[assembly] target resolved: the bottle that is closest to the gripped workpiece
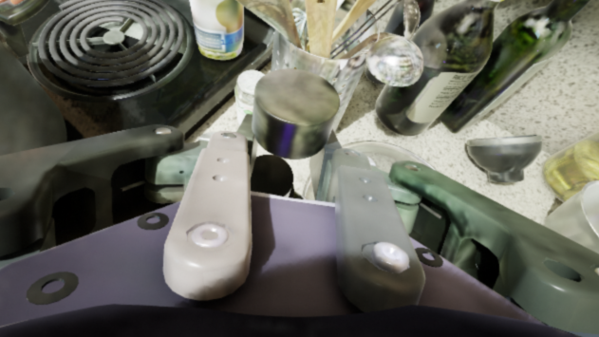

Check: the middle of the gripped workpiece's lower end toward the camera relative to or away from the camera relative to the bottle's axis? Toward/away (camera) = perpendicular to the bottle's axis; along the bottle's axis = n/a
away
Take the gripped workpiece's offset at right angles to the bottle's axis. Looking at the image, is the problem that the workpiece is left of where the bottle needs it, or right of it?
It's right of it.
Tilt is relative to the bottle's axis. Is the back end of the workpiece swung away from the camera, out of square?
Yes
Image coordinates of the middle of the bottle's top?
(268, 176)
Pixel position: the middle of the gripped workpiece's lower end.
(290, 130)
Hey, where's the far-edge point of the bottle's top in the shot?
(273, 154)
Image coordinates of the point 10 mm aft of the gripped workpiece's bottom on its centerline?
(294, 112)
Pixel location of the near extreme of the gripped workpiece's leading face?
(285, 160)
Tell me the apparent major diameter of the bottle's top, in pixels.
51 px
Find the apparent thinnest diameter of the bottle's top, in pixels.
46 px
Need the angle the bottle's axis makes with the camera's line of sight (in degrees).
23.8°
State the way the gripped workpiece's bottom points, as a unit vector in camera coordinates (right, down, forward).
[-0.15, 0.68, 0.72]
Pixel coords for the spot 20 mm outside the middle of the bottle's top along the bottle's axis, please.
(271, 157)
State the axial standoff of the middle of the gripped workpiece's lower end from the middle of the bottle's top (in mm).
37 mm
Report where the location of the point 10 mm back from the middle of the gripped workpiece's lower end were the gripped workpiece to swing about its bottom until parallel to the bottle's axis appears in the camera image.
(293, 116)
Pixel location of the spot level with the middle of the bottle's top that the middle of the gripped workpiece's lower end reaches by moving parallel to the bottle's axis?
(281, 170)
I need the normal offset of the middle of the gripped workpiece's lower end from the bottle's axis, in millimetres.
7 mm
